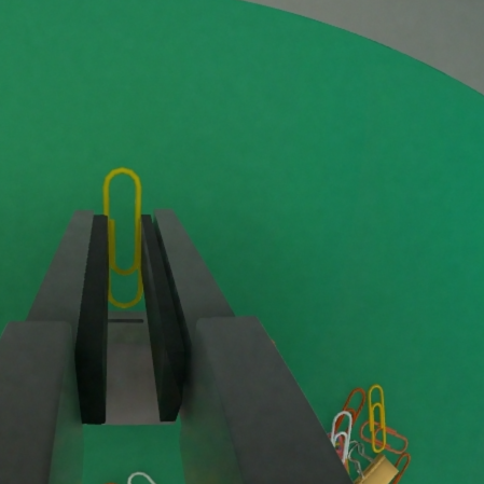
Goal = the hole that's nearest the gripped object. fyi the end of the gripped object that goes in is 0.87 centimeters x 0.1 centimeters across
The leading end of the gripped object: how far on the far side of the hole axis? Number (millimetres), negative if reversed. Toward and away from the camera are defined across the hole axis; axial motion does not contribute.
-2.8
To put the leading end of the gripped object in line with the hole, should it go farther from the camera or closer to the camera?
farther
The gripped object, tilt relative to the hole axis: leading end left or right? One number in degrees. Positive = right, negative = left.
0.6
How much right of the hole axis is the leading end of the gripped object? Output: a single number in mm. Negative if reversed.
-0.3
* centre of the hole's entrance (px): [125, 320]
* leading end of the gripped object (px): [124, 308]
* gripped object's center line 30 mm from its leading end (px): [124, 180]
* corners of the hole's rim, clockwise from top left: [106, 318], [143, 319], [144, 322], [106, 322]
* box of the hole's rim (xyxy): [106, 318, 144, 322]
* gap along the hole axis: 5.3 mm
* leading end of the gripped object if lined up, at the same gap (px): [125, 302]
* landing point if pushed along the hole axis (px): [123, 327]
